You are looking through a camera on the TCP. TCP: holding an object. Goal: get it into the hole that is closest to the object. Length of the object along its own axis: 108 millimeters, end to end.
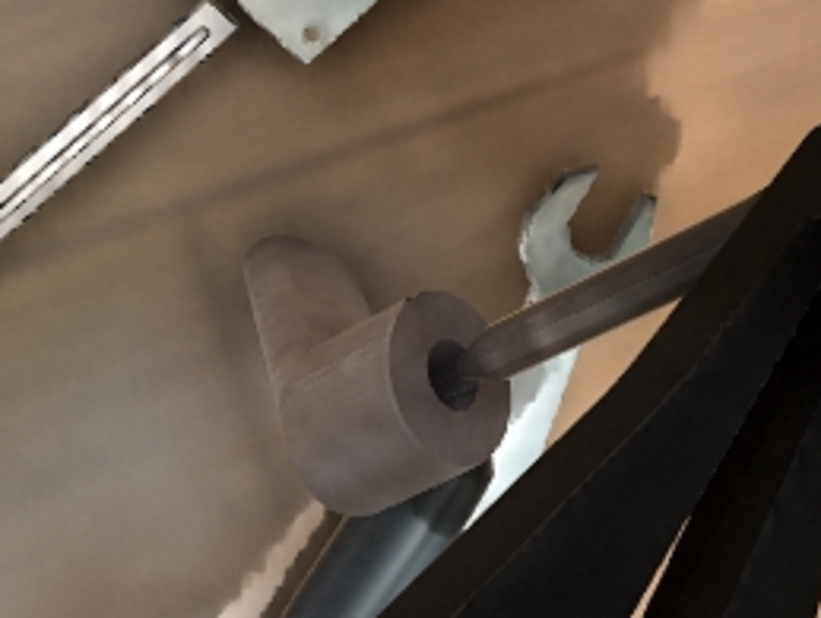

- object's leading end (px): x=465, y=368
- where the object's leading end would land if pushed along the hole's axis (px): x=452, y=374
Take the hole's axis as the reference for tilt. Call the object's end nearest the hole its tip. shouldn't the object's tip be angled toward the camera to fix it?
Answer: yes
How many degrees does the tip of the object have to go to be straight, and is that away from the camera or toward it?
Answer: 3.8°, toward the camera
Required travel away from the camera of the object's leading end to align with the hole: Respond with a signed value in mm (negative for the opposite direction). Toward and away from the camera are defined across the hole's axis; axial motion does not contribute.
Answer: 0.0
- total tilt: 3.8°
